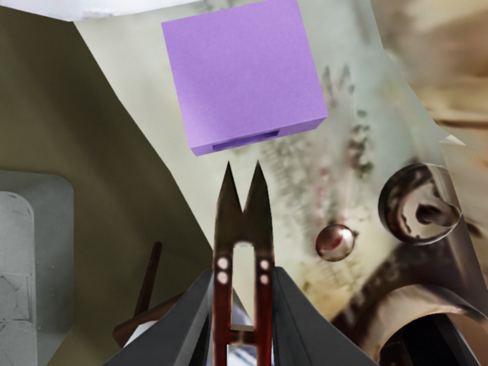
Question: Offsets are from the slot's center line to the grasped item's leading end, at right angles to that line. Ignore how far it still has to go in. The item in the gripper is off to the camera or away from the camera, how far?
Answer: Away from the camera, 11.9 mm.

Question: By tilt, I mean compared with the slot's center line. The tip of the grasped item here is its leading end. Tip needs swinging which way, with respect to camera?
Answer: Toward the camera.

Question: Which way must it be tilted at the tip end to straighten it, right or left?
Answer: left

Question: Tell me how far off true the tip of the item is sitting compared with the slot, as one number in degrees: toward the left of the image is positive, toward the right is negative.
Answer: -14°

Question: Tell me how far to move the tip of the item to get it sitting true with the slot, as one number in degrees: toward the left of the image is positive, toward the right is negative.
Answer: 14°

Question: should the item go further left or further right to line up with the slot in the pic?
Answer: further right

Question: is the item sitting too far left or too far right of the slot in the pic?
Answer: too far left
